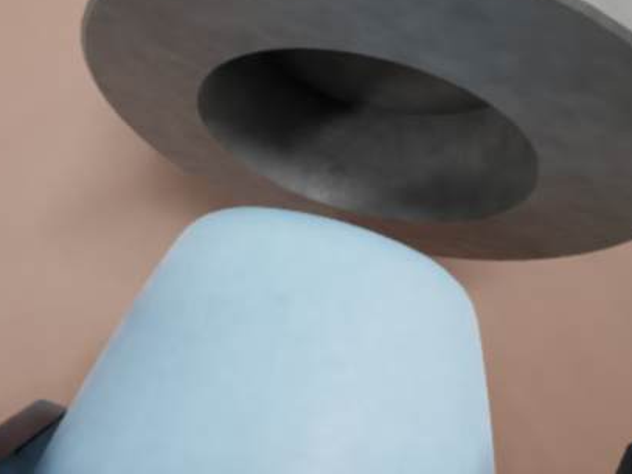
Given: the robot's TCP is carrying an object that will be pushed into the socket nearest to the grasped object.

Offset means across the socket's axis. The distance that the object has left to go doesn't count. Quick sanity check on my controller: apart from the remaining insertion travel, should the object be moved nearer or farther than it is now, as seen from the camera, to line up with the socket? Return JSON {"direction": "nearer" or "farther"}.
{"direction": "nearer"}
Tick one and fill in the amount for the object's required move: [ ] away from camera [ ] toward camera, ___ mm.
Toward camera, 4 mm
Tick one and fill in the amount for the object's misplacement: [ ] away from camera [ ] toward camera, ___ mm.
Away from camera, 4 mm
